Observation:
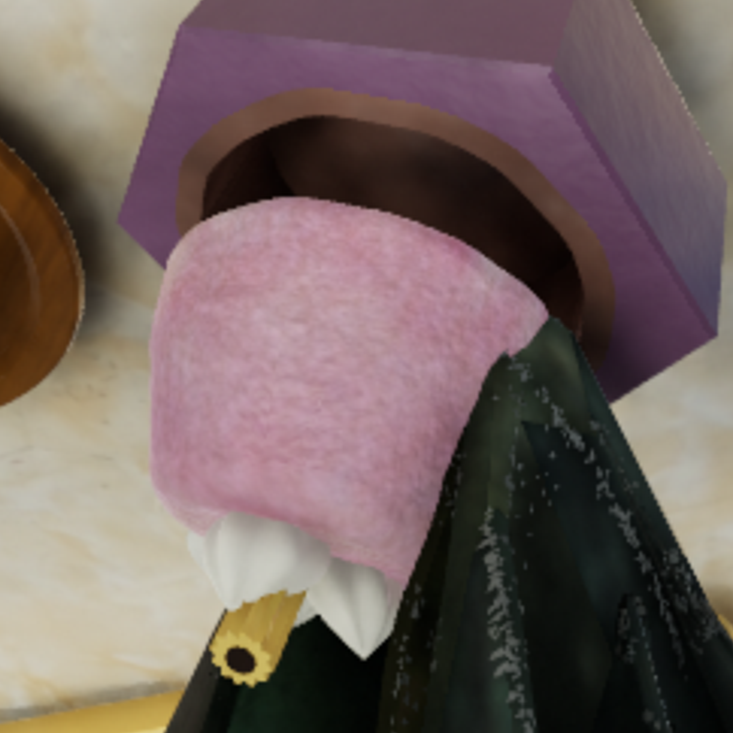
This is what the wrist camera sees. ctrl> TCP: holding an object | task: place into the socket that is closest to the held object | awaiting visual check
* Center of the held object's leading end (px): (367, 307)
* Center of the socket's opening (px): (384, 275)
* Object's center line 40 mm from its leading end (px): (279, 615)
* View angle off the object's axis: 64°
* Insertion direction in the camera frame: [0.31, -0.66, 0.69]
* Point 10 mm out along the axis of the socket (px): (361, 327)
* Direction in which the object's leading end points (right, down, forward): [0.23, -0.78, 0.57]
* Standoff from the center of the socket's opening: 0.87 cm
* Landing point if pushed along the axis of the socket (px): (387, 262)

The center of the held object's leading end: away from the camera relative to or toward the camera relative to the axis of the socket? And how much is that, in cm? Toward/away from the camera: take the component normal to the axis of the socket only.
Toward, 0.32 cm

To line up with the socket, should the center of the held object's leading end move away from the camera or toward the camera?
Away

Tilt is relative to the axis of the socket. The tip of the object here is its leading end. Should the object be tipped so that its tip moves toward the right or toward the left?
Its tip should move toward the right.

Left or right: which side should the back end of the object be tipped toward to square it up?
Left

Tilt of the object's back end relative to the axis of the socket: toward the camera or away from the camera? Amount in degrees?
Away, 8°
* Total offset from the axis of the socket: 0.32 cm
